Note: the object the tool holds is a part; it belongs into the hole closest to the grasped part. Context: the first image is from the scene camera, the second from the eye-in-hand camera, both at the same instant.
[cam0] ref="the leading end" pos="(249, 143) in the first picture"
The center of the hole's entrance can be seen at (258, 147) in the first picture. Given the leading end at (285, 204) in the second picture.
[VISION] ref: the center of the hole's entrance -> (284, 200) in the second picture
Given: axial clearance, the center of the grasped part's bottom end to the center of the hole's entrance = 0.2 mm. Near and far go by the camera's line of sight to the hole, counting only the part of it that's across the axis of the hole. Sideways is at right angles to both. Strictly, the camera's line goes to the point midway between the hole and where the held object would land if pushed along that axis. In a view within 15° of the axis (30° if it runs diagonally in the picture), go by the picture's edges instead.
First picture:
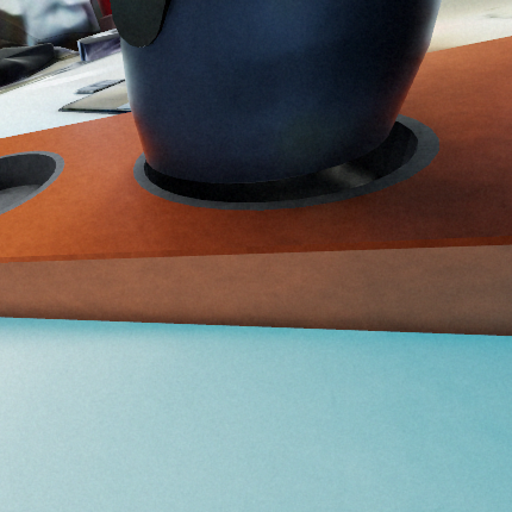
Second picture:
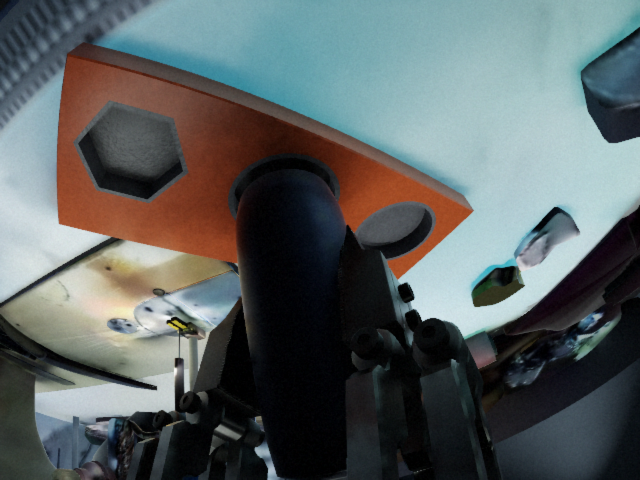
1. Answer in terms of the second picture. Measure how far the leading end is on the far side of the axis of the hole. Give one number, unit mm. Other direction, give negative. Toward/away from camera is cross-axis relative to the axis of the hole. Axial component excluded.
2.3

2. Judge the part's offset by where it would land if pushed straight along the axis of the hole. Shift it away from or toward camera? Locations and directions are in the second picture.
Toward

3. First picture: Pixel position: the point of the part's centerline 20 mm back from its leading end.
(253, 24)

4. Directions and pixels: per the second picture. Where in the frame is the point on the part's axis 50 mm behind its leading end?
(304, 307)

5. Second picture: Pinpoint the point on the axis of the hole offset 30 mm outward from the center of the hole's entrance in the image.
(294, 255)

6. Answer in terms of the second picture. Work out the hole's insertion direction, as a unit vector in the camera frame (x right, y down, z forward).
[-0.19, -0.76, 0.63]

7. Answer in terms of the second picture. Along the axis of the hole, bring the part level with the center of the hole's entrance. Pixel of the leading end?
(285, 204)

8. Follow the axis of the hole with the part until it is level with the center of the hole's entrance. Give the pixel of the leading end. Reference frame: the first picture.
(249, 144)

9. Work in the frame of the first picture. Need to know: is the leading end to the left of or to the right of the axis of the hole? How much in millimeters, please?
left, 1.7 mm

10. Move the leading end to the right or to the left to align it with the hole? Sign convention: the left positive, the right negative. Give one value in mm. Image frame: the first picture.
-1.7
